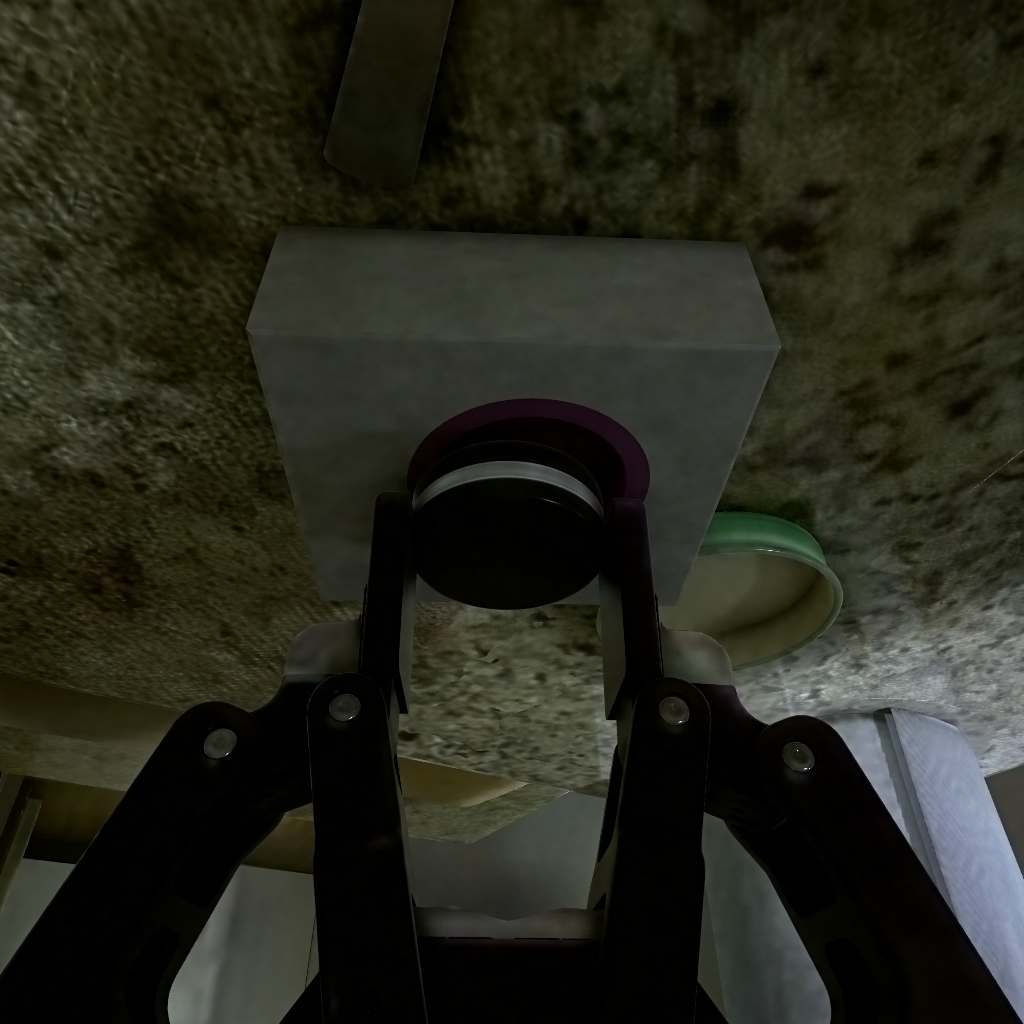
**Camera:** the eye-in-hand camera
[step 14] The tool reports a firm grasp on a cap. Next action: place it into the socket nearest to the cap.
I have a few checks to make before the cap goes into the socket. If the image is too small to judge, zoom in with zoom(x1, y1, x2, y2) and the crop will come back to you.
zoom(220, 200, 710, 690)
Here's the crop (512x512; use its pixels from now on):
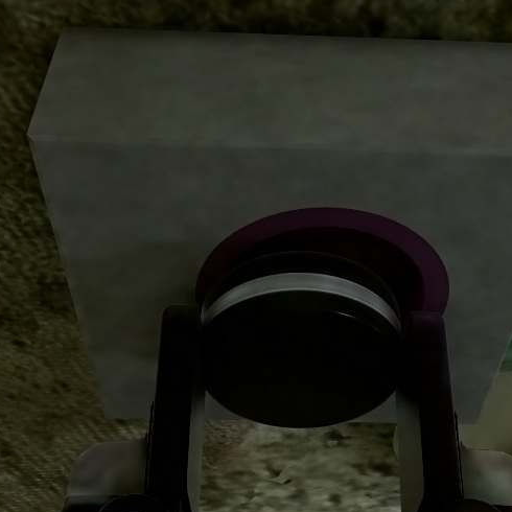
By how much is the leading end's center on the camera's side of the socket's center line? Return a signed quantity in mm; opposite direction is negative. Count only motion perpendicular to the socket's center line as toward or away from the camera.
-3
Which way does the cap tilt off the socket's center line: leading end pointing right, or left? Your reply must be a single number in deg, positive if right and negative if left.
0.6
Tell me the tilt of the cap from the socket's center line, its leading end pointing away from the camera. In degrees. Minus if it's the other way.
0.5
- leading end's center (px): (300, 318)
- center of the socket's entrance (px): (322, 300)
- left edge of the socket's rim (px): (219, 302)
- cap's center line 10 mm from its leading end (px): (300, 358)
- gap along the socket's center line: 2 mm
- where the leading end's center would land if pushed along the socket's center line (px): (300, 309)
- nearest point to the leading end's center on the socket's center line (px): (322, 310)
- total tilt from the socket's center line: 0.8°
